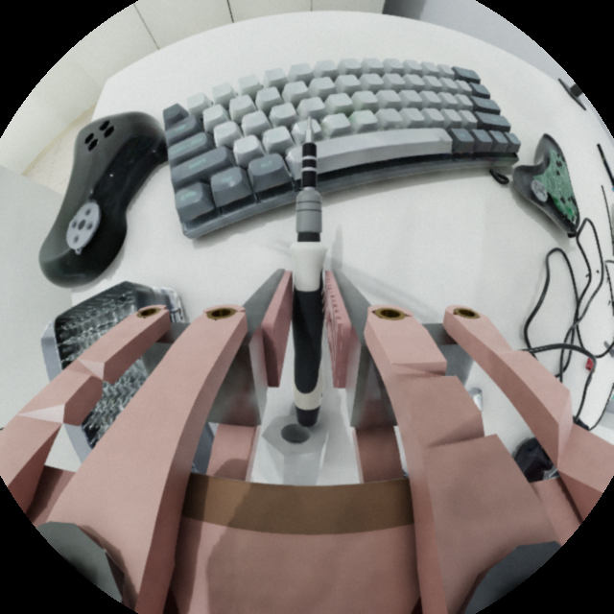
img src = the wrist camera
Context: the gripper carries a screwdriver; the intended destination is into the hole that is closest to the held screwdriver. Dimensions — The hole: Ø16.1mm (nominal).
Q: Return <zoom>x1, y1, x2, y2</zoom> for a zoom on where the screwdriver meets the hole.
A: <zoom>230, 330, 340, 440</zoom>
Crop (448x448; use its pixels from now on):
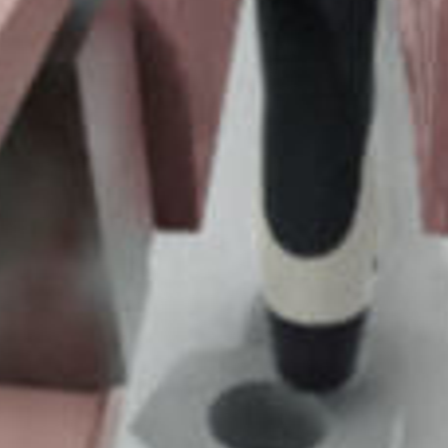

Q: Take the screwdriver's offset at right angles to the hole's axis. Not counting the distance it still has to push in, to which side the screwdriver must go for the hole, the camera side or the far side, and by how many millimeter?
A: To the camera side, 8.2 mm.

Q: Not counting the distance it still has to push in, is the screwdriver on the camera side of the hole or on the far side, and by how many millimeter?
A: On the far side, 8.2 mm.

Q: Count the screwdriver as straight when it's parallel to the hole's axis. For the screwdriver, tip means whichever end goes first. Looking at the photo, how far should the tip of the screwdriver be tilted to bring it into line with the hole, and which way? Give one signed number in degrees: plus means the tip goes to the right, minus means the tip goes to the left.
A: -4°

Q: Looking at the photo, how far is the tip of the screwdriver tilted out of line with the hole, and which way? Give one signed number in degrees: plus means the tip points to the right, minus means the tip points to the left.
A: 4°

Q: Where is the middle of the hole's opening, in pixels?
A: (268, 419)

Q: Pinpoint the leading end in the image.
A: (316, 378)

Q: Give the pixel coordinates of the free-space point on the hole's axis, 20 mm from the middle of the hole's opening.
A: (278, 298)

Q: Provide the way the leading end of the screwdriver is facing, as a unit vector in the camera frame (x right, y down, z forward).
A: [-0.01, 0.97, 0.23]

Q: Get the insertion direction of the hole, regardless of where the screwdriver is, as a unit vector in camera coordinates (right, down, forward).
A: [-0.08, 0.97, 0.21]

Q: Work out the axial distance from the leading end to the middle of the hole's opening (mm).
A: 1.1 mm

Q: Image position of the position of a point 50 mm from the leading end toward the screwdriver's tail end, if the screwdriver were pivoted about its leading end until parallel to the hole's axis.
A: (351, 40)

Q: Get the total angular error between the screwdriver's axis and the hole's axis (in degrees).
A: 4°
